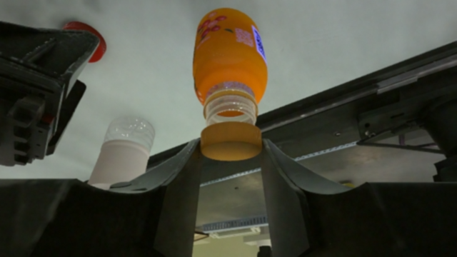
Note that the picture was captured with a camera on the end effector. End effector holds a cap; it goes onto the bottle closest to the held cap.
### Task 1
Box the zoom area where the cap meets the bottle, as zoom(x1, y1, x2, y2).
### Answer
zoom(180, 70, 280, 170)
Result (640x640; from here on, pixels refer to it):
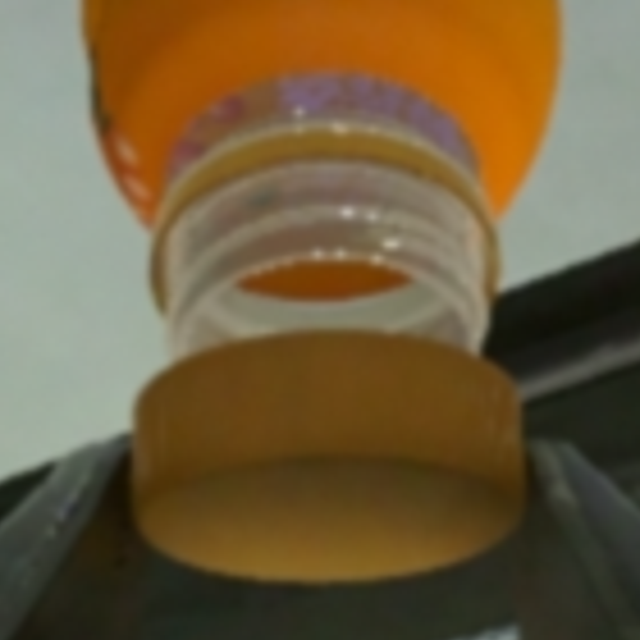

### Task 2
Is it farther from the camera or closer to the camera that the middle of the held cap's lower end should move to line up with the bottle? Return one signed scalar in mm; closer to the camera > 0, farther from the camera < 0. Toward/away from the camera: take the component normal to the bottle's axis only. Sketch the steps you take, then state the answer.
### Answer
Leading end at (326, 417), bottle at (327, 357)
Gap along the axis ≈ 9.6 mm
Pushed straight on, it lands at (324, 344)
Its miss has a component of 12.8 px closer to the camera
Scale that way ≈ 5.8 px/mm
Offset = 12.8 / 5.8 = 2.2 mm
So: -2.2

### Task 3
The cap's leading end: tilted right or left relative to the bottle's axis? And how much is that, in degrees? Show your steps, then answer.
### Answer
Leading end at (326, 417)
10 mm back along its center line: (328, 508)
If it were straight, that would be at (327, 499)
The difference has a component of 0.6 px right
At about 10.08 px/mm, that's 0.6 / 10.08 = 0.1 mm
Its back end leans asin(0.1 / 10) = 1° that way, so its leading end points left
So: 1° left

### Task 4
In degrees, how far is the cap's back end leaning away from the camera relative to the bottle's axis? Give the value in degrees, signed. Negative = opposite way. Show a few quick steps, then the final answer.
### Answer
If it were straight, the cap would be seen about 54° from end-on
It's seen about 66° from end-on
Its back end leans 66 - 54 = 12° farther from the camera, so its leading end points closer to the camera
So: +12

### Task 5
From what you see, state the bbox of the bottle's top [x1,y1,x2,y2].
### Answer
[173, 253, 481, 444]

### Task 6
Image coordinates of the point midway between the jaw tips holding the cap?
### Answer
(327, 431)

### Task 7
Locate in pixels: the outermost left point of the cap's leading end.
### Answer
(133, 422)

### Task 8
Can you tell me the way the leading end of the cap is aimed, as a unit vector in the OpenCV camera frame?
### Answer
[-0.02, -0.90, 0.43]
